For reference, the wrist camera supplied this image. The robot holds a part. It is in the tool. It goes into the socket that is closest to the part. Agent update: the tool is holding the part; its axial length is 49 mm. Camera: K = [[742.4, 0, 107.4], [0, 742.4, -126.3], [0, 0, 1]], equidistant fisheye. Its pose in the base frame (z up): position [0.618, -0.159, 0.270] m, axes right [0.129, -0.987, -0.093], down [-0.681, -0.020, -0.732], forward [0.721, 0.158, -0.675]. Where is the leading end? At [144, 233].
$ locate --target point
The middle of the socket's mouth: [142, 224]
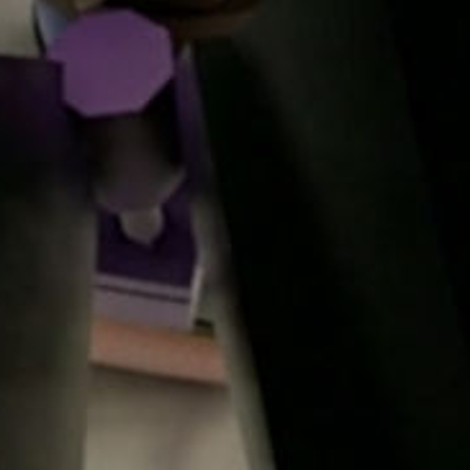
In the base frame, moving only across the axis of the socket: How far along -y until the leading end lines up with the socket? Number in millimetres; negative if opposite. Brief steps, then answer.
Move right ≈ -0.1 mm, along [0.25, -0.97, 0.00]
Move to the far side ≈ 2.4 mm, along [0.97, 0.25, 0.00]
y: -0.1 × -0.97 + 2.4 × 0.25 = 0.7 mm
=> -0.7
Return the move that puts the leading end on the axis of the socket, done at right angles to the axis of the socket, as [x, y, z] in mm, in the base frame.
[2.3, 0.7, 0.0]
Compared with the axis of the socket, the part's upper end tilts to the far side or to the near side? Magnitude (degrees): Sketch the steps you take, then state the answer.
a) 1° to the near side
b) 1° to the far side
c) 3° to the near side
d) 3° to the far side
If it were straight, the part would be seen about 20° from end-on
It's seen about 23° from end-on
Its upper end leans 23 - 20 = 3° to the far side, so its leading end points to the near side
=> d
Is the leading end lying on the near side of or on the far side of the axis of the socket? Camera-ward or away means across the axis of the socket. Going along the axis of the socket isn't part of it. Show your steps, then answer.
Leading end at [144, 233], socket at [142, 224]
Gap along the axis ≈ 1.7 mm
Pushed straight in, it lands at [145, 236]
Its miss has a component of 13.1 px to the near side
Scale that way ≈ 5.52 px/mm
Offset = 13.1 / 5.52 = 2.4 mm
=> Near side
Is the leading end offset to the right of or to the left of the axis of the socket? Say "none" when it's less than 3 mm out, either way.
none
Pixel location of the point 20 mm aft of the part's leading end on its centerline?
[133, 179]
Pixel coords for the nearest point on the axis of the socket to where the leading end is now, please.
[142, 220]
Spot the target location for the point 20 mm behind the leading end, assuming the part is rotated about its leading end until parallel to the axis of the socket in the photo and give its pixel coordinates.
[137, 186]
